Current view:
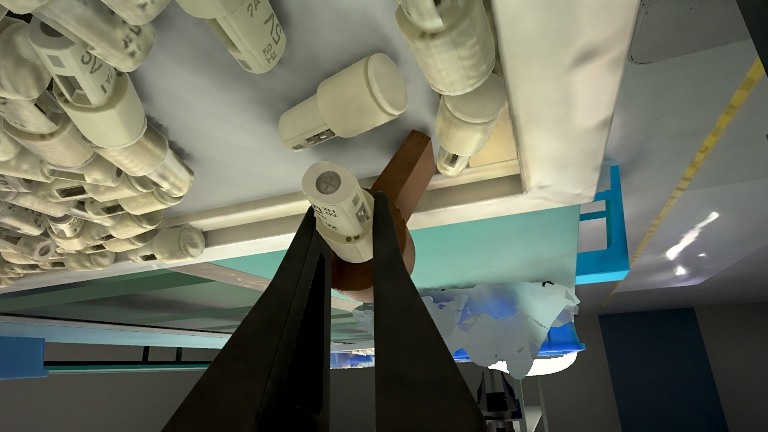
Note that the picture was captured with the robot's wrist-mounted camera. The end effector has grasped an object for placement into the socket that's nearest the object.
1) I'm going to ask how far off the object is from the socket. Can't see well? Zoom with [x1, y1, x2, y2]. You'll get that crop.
[250, 160, 430, 340]
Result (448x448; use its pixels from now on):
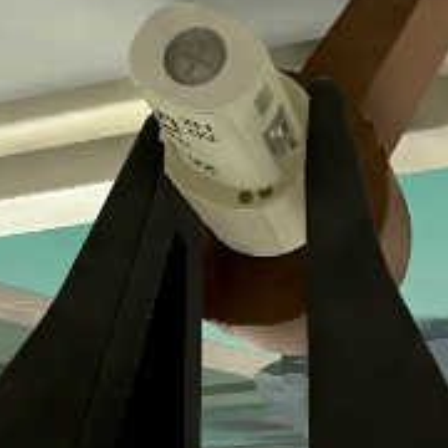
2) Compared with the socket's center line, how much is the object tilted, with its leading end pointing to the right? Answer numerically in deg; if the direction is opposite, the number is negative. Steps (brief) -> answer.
Leading end at (268, 192)
30 mm back along its center line: (225, 111)
If it were straight, that would be at (208, 120)
The difference has a component of 16.4 px to the right
At about 8.42 px/mm, that's 16.4 / 8.42 = 1.9 mm
Its rear end leans asin(1.9 / 30) = 4° that way, so its leading end points to the left
=> -4
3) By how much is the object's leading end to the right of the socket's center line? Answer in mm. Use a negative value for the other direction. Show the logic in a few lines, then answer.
Leading end at (268, 192), socket at (256, 191)
Gap along the axis ≈ 10.7 mm
Pushed straight in, it lands at (285, 212)
Its miss has a component of 29.7 px to the right
Scale that way ≈ 6.46 px/mm
Offset = 29.7 / 6.46 = 4.6 mm
=> 4.6
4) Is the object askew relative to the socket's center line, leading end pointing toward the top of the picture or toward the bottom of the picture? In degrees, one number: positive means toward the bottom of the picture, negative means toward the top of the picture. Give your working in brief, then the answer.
Leading end at (268, 192)
30 mm back along its center line: (225, 111)
If it were straight, that would be at (208, 120)
The difference has a component of 7.9 px toward the top of the picture
At about 8.16 px/mm, that's 7.9 / 8.16 = 1.0 mm
Its rear end leans asin(1.0 / 30) = 2° that way, so its leading end points toward the bottom of the picture
=> 2
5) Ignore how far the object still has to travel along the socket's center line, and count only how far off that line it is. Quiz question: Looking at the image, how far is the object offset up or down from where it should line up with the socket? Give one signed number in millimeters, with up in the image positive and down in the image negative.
-3.5 mm
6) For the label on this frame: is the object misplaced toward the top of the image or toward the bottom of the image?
Bottom
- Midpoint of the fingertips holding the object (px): (250, 118)
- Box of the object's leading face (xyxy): [203, 130, 335, 258]
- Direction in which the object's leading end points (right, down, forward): [0.11, 0.36, 0.93]
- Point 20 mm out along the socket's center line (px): (220, 150)
